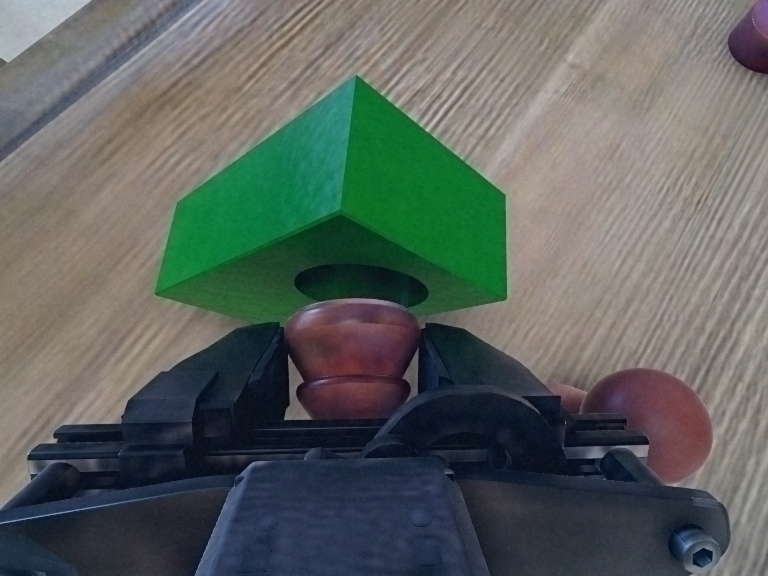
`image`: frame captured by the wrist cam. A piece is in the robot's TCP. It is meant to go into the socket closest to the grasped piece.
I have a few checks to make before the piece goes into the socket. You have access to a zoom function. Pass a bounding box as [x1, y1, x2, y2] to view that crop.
[180, 180, 450, 450]
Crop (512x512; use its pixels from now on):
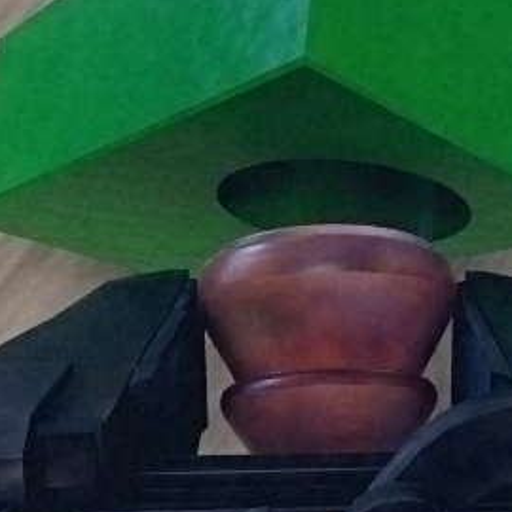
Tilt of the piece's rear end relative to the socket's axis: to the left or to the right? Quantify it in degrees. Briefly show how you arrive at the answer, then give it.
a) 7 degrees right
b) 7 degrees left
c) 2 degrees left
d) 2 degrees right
Leading end at (326, 257)
20 mm back along its center line: (329, 407)
If it were straight, that would be at (311, 406)
The difference has a component of 18.0 px to the right
At about 7.82 px/mm, that's 18.0 / 7.82 = 2.3 mm
Its rear end leans asin(2.3 / 20) = 7° that way, so its leading end points to the left
=> a
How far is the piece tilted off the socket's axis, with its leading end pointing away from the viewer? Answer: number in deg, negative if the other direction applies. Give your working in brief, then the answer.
If it were straight, the piece would be seen about 74° from end-on
It's seen about 74° from end-on
Its rear end leans 74 - 74 = 0°
=> 0
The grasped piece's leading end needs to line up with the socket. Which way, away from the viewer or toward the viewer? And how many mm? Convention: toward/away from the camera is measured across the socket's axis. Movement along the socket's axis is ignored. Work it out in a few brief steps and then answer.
Leading end at (326, 257), socket at (344, 209)
Gap along the axis ≈ 9.7 mm
Pushed straight in, it lands at (333, 190)
Its miss has a component of 17.8 px toward the viewer
Scale that way ≈ 2.4 px/mm
Offset = 17.8 / 2.4 = 7.4 mm
=> Away, 7.4 mm
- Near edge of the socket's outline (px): (349, 160)
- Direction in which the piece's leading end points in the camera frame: [-0.04, -0.94, 0.33]
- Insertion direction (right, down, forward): [0.07, -0.94, 0.34]
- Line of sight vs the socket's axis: 70 degrees
